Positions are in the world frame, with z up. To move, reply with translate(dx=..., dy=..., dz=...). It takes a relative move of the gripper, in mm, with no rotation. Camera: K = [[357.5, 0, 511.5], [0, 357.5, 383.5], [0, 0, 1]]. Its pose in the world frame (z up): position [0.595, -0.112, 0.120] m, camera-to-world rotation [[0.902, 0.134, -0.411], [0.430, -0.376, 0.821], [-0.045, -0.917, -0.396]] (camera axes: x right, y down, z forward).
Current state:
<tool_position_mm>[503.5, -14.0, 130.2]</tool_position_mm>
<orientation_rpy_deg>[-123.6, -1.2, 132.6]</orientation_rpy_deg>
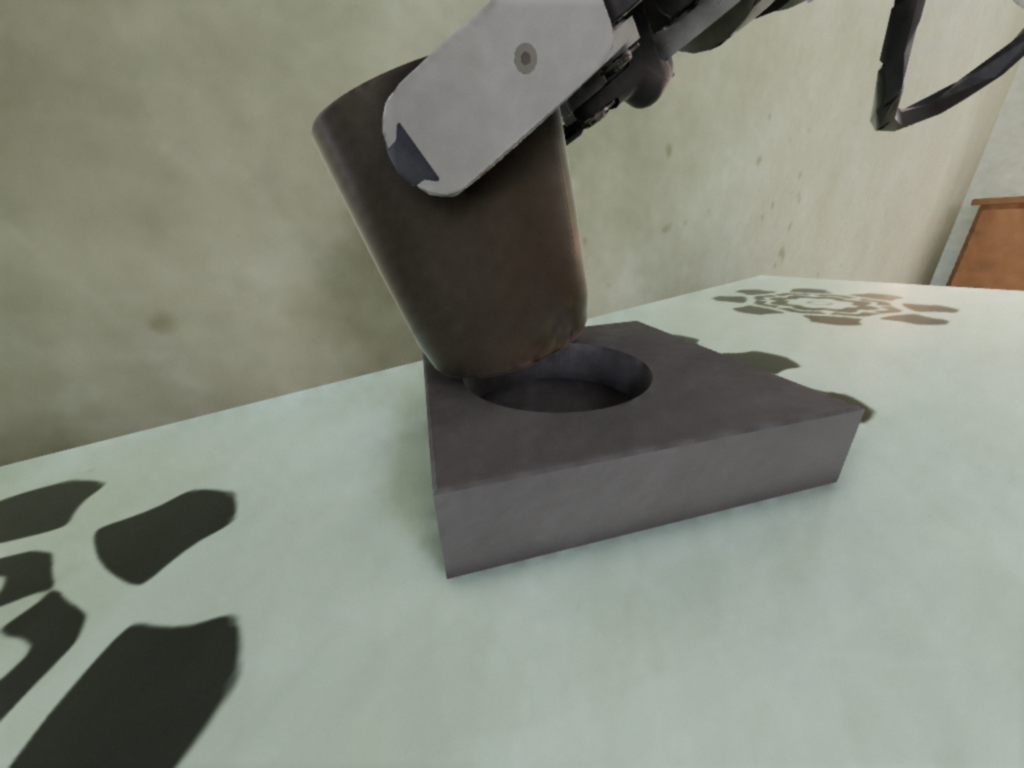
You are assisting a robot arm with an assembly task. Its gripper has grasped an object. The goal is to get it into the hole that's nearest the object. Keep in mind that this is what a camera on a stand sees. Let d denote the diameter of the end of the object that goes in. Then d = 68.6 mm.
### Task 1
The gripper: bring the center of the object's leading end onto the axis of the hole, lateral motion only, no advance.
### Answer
translate(dx=21.2, dy=-4.8, dz=0.0)
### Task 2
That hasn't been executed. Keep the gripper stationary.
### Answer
translate(dx=0.0, dy=0.0, dz=0.0)
